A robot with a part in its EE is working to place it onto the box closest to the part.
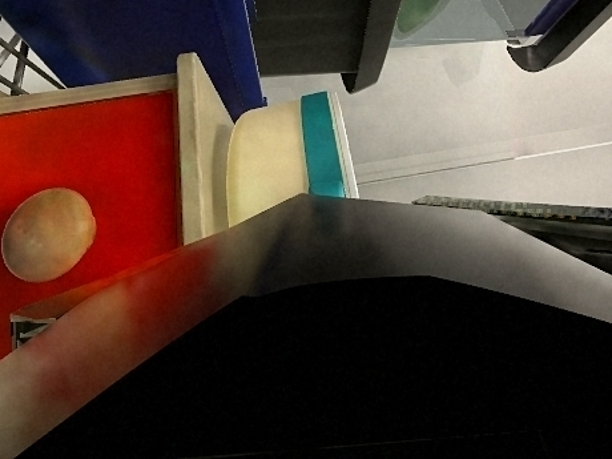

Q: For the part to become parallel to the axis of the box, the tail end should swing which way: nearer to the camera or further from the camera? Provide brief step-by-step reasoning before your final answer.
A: If it were straight, the part would be seen about 85° from end-on
It's seen about 77° from end-on
Its tail end leans 85 - 77 = 8° nearer to the camera, so its leading end points further from the camera
Answer: Further
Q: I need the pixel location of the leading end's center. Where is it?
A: [253, 212]
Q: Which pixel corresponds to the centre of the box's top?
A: [231, 218]
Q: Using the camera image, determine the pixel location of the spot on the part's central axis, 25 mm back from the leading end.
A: [295, 206]
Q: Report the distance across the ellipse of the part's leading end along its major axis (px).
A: 207
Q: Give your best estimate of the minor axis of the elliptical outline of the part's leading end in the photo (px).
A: 46
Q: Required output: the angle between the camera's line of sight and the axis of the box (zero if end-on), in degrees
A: 81
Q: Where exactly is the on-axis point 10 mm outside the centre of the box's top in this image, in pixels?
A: [248, 216]
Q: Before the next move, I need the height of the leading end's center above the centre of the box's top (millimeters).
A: 13.3
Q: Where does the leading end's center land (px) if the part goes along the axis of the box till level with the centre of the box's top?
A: [231, 216]
